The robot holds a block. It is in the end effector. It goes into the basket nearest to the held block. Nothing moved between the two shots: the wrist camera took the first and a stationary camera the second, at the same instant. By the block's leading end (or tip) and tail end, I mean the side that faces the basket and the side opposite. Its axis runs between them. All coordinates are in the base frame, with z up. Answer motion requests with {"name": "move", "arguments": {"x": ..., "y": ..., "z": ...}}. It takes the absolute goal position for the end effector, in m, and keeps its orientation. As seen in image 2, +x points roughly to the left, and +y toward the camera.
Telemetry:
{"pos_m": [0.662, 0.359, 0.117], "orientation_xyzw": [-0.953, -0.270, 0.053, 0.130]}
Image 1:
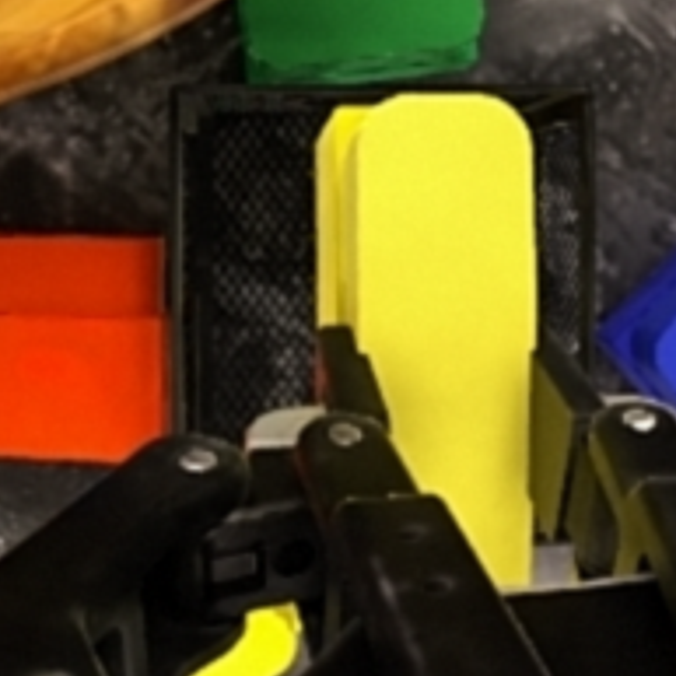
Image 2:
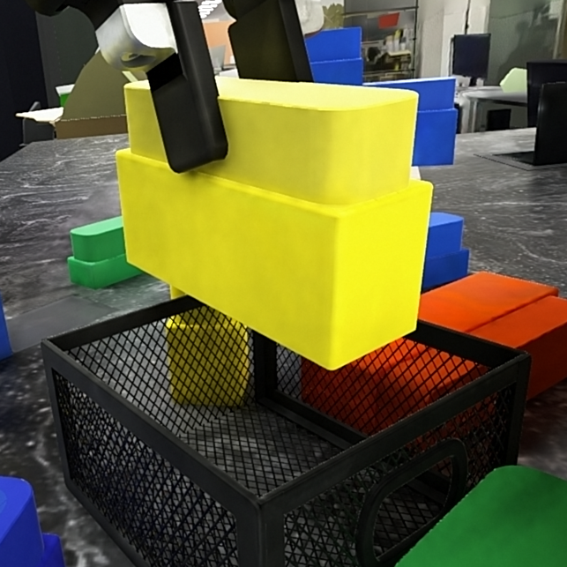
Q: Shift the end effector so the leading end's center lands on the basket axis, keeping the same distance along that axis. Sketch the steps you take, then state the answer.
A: Now at [0.662, 0.359, 0.117]
Move by [-0.002, 0.006, 0.000]
x: 0.662 - 0.002 = 0.660
y: 0.359 + 0.006 = 0.365
z: 0.117 + 0.000 = 0.117
Final answer: {"name": "move", "arguments": {"x": 0.660, "y": 0.365, "z": 0.117}}
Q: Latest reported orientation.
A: [-0.953, -0.270, 0.053, 0.130]
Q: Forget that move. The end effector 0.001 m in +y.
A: {"name": "move", "arguments": {"x": 0.662, "y": 0.360, "z": 0.117}}
